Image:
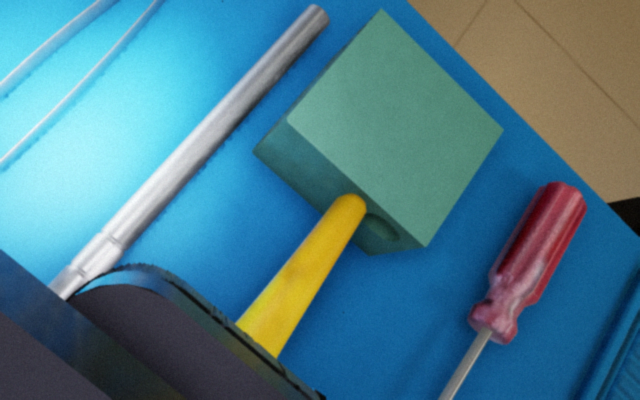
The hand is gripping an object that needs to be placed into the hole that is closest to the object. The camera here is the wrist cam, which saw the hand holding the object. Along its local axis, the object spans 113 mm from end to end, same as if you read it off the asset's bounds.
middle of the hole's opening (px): (380, 227)
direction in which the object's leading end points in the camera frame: [0.57, -0.73, 0.37]
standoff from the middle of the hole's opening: 1 mm
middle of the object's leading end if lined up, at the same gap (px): (378, 230)
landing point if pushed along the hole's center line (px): (358, 196)
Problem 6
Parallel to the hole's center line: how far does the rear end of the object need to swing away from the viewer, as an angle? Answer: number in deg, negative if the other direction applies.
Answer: 1
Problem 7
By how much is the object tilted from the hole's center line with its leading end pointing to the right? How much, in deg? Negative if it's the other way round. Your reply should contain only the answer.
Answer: 0
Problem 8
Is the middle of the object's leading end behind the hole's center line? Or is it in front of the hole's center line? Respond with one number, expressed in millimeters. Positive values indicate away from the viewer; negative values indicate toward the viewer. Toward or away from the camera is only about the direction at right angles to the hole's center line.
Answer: -7
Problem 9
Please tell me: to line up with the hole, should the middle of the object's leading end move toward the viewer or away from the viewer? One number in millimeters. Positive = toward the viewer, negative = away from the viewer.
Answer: -7
